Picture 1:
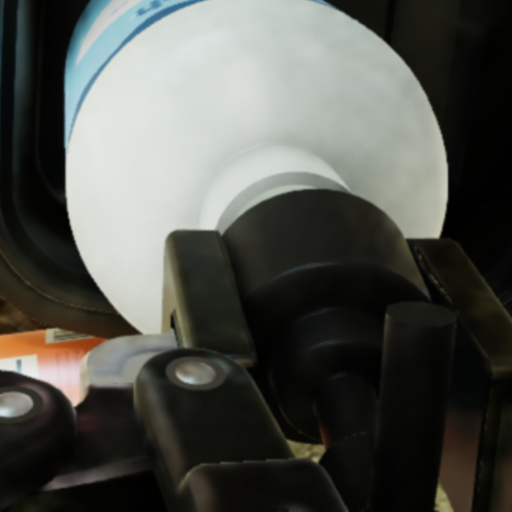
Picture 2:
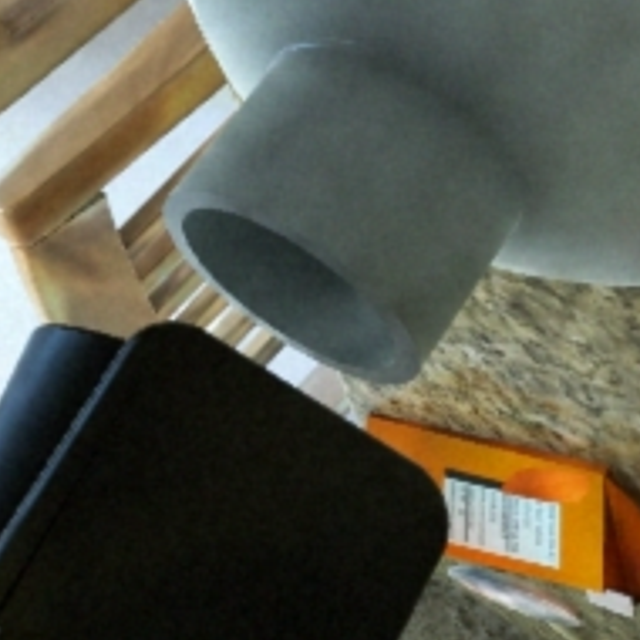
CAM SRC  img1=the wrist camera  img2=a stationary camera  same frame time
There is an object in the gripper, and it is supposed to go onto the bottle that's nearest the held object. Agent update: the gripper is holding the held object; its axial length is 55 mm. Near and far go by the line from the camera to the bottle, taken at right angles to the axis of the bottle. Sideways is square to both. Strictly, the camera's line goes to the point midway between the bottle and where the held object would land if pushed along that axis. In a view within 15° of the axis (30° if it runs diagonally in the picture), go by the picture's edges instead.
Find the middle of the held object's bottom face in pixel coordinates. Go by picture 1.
[308, 274]

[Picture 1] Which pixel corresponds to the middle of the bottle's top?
[293, 251]

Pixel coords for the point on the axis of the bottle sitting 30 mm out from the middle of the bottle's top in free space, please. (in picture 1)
[339, 328]

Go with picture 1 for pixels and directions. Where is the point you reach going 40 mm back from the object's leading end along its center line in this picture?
[368, 480]

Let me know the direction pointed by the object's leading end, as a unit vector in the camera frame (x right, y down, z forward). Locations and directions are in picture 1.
[0.00, -0.42, 0.91]

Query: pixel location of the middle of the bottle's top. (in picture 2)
[282, 291]

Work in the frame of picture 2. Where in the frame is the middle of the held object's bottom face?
[195, 400]

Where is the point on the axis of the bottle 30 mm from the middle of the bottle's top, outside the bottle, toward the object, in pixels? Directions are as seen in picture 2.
[49, 605]

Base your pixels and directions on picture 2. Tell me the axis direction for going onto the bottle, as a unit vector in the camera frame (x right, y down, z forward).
[0.62, -0.74, 0.26]

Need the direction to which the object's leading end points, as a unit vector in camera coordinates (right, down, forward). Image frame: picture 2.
[0.41, -0.87, 0.27]

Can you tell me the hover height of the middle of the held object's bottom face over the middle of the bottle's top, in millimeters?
11 mm

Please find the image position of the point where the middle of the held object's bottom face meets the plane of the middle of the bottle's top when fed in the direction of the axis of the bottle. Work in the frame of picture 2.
[278, 289]

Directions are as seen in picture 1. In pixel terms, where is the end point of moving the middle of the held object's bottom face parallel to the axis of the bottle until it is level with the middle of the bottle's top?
[292, 248]

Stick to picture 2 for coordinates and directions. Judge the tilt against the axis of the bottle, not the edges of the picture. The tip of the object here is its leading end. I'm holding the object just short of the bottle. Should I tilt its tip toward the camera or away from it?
Away from the camera.

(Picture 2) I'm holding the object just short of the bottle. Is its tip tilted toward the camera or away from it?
Toward the camera.

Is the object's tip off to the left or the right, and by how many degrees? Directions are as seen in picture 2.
The left, 14°

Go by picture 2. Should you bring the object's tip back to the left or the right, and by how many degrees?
The right, 14°

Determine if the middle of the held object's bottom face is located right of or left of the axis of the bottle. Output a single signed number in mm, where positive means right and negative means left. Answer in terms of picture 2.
0

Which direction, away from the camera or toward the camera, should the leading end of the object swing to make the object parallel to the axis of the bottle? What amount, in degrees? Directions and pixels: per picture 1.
away, 11°

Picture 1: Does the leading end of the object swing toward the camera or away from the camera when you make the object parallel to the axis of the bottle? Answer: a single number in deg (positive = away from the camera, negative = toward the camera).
11
